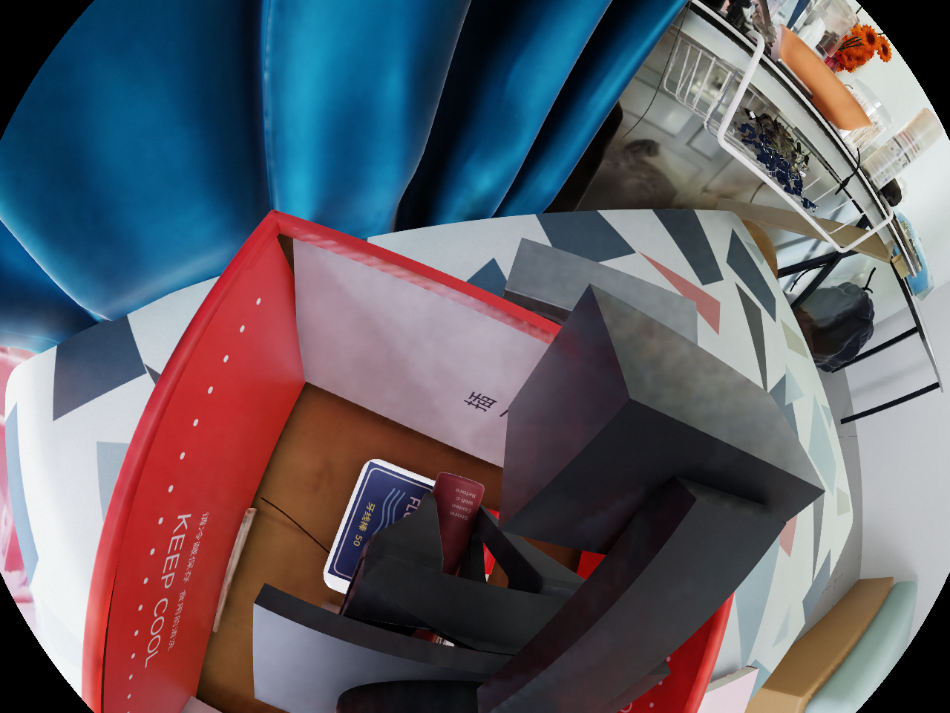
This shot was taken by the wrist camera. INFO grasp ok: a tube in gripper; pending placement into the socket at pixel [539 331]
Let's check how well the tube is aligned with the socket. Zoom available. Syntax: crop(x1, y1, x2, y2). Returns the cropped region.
crop(340, 240, 700, 600)
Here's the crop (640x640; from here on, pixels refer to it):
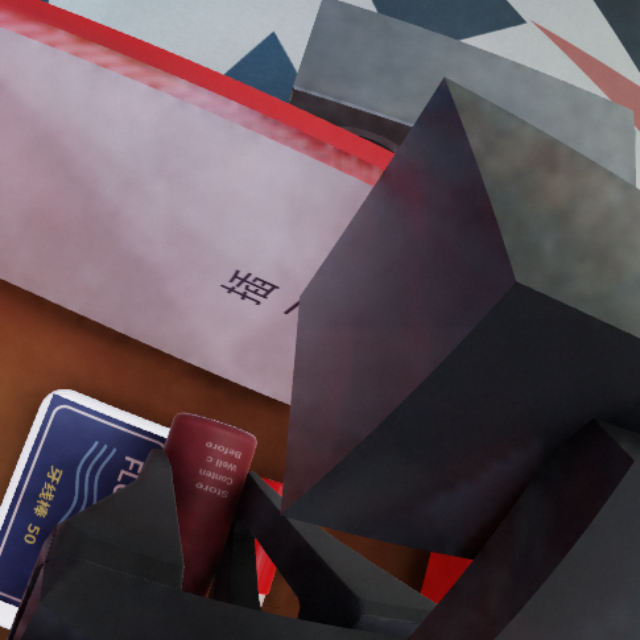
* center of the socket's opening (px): [355, 162]
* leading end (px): [217, 424]
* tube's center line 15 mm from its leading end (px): [199, 478]
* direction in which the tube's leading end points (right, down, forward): [0.30, -0.86, 0.41]
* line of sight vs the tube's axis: 85°
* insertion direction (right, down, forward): [0.30, -0.86, 0.42]
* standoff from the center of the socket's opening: 7.57 cm
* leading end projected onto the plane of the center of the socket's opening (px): [295, 178]
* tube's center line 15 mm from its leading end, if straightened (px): [199, 478]

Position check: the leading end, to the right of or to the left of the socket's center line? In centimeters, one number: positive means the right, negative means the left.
-1.53

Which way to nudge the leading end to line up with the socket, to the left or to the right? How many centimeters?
1.53 cm right

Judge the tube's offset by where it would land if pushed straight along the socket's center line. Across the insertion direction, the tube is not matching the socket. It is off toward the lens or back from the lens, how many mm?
Back from the lens, 18.3 mm.

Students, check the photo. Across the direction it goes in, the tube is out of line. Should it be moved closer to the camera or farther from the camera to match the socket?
Closer
